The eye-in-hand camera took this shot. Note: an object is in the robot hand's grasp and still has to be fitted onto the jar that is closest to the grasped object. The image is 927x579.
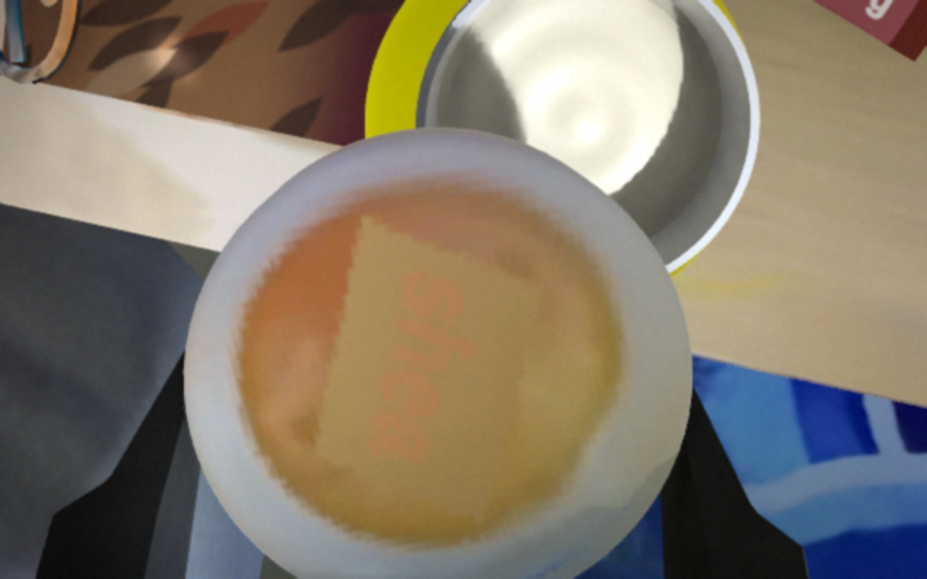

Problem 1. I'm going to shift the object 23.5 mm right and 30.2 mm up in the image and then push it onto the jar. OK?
No. Tilt the object's back end 6° left, pivoting on its leading end. Then make that move, and guide it straight on.
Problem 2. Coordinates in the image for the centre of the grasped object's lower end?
(439, 358)
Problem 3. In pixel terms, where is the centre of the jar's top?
(585, 132)
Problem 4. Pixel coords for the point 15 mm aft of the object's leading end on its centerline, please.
(441, 393)
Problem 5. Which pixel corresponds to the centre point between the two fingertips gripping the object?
(439, 324)
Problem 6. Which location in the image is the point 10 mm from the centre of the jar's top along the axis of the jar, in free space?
(589, 138)
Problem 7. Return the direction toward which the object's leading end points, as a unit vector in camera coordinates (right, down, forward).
[-0.04, -0.25, 0.97]
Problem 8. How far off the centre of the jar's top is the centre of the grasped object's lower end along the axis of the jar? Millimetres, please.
Unclear from nearly end-on: about 31 to 49 mm. A side view would help.
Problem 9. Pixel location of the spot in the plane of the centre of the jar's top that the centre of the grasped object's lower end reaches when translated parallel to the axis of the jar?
(456, 290)
